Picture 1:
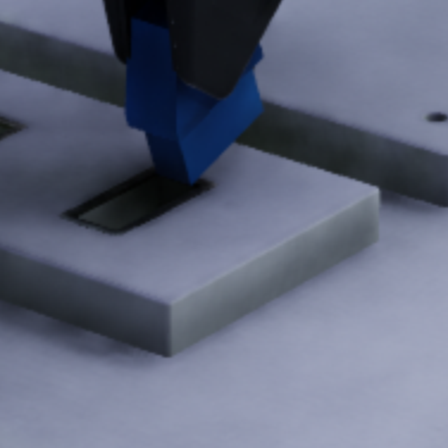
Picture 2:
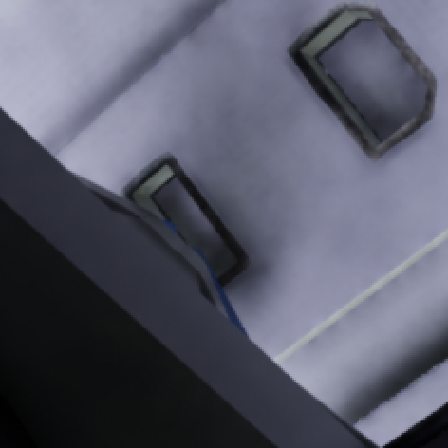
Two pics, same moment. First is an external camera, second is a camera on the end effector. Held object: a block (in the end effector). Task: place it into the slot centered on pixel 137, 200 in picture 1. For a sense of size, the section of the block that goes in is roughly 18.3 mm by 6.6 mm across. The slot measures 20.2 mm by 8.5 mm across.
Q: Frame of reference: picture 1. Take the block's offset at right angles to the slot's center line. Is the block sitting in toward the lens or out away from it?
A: out
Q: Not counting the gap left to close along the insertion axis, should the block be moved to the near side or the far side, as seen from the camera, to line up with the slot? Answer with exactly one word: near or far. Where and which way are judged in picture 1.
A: near
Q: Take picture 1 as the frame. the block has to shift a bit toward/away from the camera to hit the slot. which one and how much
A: toward, 9.4 mm
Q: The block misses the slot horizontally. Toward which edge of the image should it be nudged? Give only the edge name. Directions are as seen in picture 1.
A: left
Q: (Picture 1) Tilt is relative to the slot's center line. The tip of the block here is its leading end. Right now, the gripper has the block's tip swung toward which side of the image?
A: Right
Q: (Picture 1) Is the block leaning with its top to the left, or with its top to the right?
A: Top to the left
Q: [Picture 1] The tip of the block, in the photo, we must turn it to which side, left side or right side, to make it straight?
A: left
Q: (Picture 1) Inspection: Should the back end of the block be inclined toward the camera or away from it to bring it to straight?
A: The back end should be inclined 16° away from the camera.
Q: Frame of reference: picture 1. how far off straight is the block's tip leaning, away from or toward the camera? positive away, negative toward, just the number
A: +16°
